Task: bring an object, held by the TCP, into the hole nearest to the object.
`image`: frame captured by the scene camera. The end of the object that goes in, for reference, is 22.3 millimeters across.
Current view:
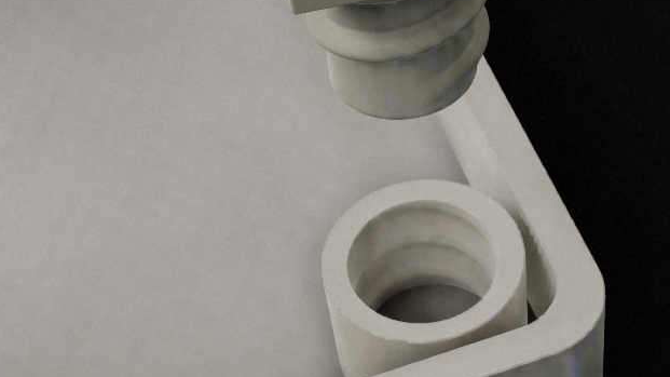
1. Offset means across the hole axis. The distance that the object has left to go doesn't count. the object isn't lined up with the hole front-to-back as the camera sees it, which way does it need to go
back, away from the camera

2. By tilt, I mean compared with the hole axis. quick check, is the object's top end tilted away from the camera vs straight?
yes

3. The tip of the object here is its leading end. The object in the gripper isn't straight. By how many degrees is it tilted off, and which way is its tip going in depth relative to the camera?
6°, tip toward the camera

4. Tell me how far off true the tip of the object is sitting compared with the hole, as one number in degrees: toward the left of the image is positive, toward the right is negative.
2°

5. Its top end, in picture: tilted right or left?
right

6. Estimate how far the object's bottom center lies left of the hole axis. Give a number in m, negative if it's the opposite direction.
-0.0005

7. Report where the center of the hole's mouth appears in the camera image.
[421, 260]

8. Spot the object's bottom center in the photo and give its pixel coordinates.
[403, 73]

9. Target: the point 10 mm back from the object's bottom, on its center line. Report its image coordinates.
[398, 16]

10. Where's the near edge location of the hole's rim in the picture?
[429, 322]

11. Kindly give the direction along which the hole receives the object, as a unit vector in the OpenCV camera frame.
[0.18, 0.57, 0.80]

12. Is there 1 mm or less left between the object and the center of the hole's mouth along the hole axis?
No

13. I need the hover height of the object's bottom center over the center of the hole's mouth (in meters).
0.0470

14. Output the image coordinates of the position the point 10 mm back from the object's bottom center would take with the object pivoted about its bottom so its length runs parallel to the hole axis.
[397, 21]

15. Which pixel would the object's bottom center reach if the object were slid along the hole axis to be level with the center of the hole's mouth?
[426, 273]
